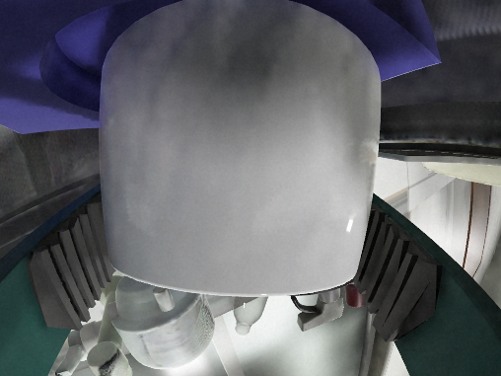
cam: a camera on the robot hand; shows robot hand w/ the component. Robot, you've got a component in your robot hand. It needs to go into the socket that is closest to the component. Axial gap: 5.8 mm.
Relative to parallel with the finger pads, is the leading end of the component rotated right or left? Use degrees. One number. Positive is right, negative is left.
1
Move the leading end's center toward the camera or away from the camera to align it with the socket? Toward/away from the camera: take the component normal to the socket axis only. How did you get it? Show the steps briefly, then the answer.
Leading end at [240, 94], socket at [166, 84]
Gap along the axis ≈ 5.8 mm
Pushed straight in, it lands at [241, 78]
Its miss has a component of 10.0 px toward the camera
Scale that way ≈ 1.31 px/mm
Offset = 10.0 / 1.31 = 7.6 mm
Answer: Away
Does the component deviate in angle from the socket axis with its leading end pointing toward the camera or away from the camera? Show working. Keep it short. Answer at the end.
Leading end at [240, 94]
50 mm back along its center line: [233, 259]
If it were straight, that would be at [234, 256]
The difference has a component of 4.0 px toward the camera
At about 0.99 px/mm, that's 4.0 / 0.99 = 4.0 mm
Its tail end leans asin(4.0 / 50) = 5° that way, so its leading end points away from the camera
Answer: Away
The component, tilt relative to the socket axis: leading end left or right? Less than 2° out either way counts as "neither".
neither
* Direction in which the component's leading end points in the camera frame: [0.05, -1.00, -0.08]
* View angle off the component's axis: 62°
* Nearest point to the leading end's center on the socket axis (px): [165, 99]
